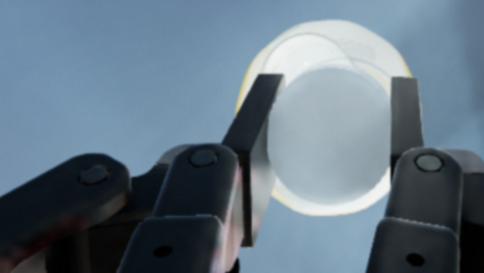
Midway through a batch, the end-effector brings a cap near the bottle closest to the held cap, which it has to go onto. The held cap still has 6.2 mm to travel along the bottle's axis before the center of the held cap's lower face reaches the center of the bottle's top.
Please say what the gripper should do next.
Swing the cap's top 12.6° up in the image, pivoting on its bottom. Move the cap 0.0085 m left and 0.0123 m up in the image. Then guide it straight on.
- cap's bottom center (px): (335, 126)
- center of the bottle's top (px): (306, 79)
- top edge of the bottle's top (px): (307, 31)
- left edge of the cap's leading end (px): (274, 126)
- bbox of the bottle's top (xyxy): [259, 31, 353, 128]
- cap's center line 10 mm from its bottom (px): (331, 132)
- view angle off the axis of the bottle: 11.3°
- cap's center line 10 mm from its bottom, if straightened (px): (331, 122)
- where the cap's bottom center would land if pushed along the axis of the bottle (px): (337, 128)
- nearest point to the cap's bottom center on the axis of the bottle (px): (303, 75)
